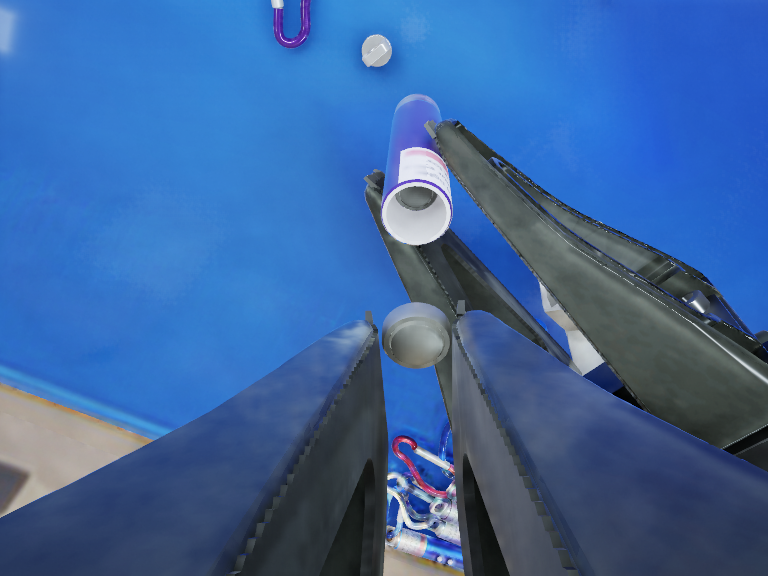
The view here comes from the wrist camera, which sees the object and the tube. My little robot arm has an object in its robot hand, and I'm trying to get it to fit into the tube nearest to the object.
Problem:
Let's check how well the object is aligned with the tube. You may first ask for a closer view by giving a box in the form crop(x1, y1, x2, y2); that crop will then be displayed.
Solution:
crop(250, 120, 560, 430)
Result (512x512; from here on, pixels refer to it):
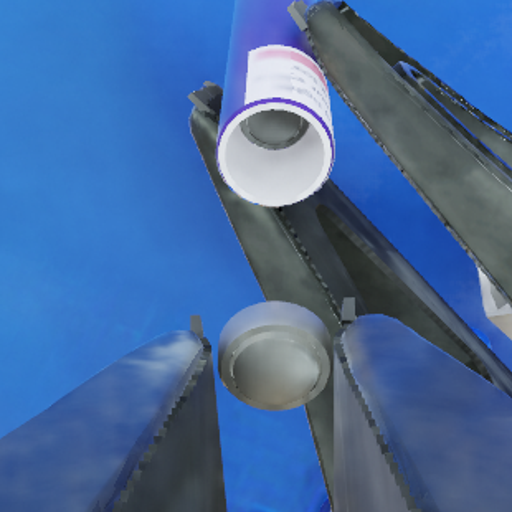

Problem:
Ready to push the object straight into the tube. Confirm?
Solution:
Yes. It's lined up and straight, so push it straight in.

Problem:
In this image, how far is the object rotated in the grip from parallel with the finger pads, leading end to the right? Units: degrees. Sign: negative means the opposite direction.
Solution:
0
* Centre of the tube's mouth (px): (274, 155)
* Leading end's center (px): (274, 345)
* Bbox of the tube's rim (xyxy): [225, 108, 324, 200]
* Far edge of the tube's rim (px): (275, 200)
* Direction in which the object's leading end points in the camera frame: [0.03, -0.54, 0.84]
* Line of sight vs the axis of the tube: 24°
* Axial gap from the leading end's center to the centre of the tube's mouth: 35.2 mm
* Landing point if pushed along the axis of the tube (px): (271, 158)
